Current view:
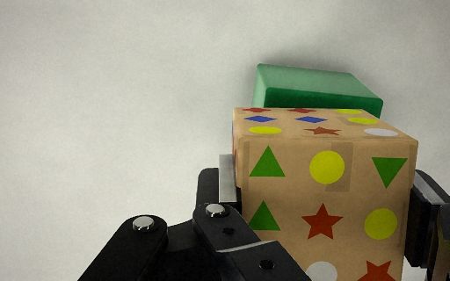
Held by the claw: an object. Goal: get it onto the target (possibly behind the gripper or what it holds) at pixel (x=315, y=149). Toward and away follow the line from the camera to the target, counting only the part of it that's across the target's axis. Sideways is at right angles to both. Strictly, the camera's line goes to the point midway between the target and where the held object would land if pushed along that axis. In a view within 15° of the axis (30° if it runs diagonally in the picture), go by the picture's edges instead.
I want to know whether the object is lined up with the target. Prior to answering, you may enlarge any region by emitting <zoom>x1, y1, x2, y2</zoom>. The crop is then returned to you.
<zoom>170, 1, 450, 281</zoom>
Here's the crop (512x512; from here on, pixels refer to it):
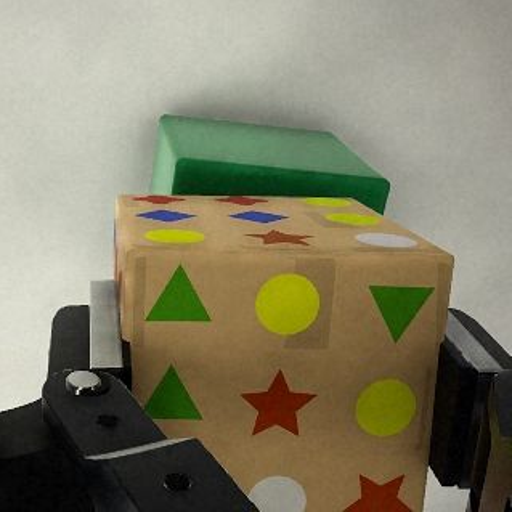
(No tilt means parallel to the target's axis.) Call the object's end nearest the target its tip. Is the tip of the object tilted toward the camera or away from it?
away
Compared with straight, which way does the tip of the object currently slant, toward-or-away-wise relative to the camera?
Away from the camera
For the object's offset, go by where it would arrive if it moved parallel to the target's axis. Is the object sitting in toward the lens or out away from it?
out
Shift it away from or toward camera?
Toward
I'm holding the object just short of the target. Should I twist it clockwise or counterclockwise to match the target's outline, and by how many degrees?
Clockwise, 5 degrees.
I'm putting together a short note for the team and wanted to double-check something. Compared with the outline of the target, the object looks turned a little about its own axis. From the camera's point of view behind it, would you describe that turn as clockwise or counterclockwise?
Counterclockwise
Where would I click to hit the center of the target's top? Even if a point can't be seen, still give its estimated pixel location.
(266, 271)
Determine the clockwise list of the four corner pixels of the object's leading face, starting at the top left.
(115, 191), (352, 197), (330, 418), (108, 415)
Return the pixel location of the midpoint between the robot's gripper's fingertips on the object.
(244, 323)
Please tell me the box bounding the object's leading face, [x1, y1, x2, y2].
[108, 191, 352, 418]
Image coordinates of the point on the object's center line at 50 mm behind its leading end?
(275, 397)
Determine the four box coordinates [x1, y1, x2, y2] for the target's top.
[147, 159, 394, 372]
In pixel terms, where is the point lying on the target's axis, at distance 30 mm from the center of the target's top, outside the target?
(296, 330)
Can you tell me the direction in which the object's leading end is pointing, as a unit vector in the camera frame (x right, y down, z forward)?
[-0.02, -0.24, 0.97]
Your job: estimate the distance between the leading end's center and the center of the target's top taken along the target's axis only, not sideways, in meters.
0.0068 m
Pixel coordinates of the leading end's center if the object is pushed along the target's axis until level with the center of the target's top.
(222, 296)
